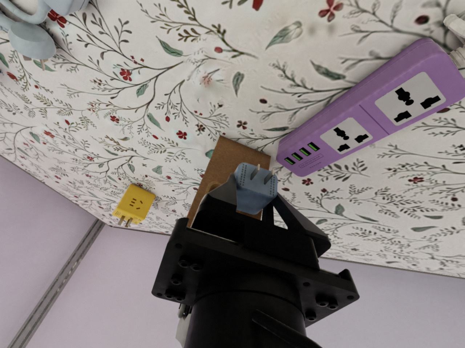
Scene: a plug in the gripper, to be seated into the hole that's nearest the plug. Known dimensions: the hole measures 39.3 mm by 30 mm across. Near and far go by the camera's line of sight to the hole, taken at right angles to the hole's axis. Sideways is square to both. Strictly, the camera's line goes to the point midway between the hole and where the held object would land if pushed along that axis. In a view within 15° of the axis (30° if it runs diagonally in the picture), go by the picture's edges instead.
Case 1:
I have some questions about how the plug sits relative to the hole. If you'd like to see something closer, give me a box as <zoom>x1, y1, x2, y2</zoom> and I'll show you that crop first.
<zoom>170, 180, 280, 290</zoom>
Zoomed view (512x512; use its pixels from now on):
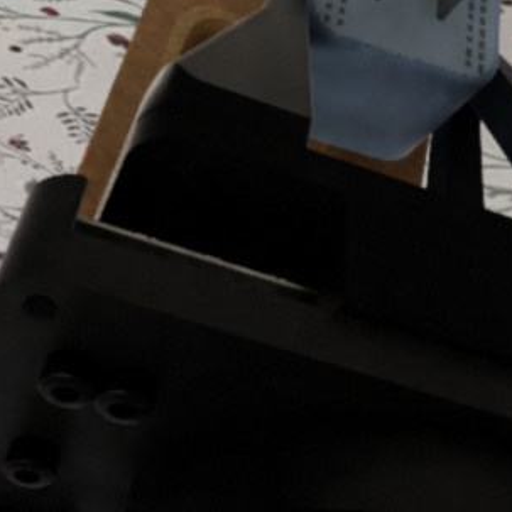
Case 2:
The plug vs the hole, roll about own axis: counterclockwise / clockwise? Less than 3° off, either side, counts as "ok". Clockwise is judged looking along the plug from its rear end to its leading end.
Counterclockwise
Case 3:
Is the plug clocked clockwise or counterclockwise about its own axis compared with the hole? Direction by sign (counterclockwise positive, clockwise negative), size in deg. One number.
4.6
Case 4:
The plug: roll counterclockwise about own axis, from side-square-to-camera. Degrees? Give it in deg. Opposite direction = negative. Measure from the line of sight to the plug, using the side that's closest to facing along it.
26.7
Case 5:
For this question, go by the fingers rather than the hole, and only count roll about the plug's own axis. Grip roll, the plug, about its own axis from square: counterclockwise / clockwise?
Counterclockwise
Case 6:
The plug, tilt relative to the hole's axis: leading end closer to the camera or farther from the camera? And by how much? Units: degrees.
0.5° closer
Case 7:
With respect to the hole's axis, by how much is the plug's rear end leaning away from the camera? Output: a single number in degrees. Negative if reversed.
0.5
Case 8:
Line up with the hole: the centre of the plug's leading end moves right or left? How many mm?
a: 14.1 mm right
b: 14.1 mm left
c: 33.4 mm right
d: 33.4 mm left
b
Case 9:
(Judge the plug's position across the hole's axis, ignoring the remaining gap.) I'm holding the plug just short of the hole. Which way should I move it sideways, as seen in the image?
Left.
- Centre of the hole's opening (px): [256, 89]
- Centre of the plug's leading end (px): [335, 86]
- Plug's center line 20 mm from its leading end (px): [370, 43]
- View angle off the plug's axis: 33.6°
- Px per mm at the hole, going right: 4.3
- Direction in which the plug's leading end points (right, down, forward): [-0.31, 0.53, 0.79]
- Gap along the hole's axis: 18.5 mm
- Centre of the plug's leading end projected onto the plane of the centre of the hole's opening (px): [308, 120]
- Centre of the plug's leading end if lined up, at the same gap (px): [279, 53]
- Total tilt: 0.7°
